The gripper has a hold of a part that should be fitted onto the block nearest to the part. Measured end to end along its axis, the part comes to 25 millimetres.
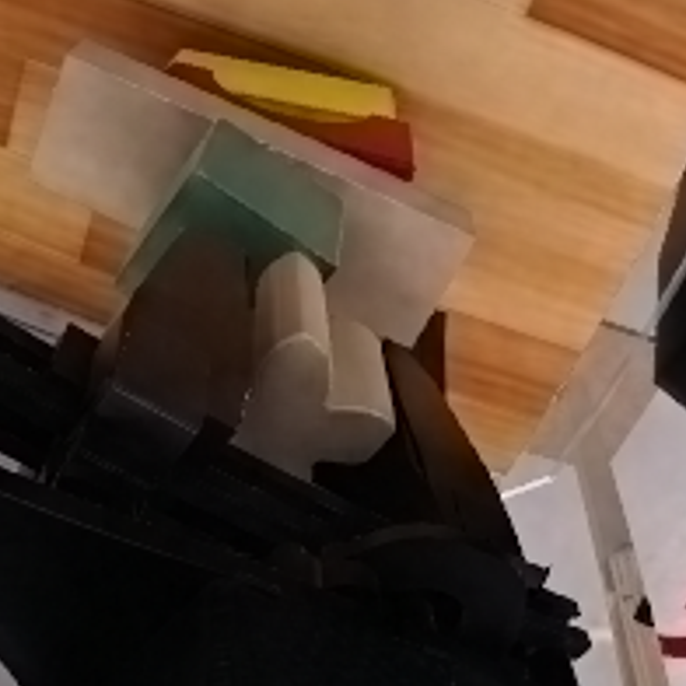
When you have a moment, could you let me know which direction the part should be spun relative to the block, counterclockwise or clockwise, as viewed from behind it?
Counterclockwise

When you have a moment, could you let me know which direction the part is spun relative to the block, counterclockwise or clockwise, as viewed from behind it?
Clockwise

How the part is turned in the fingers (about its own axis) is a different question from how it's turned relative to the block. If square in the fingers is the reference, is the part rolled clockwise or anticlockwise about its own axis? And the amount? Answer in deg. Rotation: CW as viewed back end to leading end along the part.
clockwise, 19°

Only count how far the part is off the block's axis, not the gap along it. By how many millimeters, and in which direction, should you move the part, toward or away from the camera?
1.7 mm toward the camera

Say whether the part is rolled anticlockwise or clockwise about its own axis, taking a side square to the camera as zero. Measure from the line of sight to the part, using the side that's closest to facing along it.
anticlockwise

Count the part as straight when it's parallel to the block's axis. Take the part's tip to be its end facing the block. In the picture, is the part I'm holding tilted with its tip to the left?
Yes

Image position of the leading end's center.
[281, 336]

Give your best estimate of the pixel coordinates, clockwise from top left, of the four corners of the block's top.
[195, 171], [340, 269], [244, 380], [109, 293]

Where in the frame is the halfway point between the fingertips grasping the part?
[280, 338]

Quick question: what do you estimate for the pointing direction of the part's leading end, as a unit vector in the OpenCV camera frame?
[-0.02, -0.34, 0.94]

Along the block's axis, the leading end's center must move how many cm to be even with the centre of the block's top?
0.86 cm

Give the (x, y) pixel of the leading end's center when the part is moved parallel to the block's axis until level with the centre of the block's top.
[287, 309]

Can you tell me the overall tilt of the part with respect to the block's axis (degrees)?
7°

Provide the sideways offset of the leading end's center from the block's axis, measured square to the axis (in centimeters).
1.21 cm
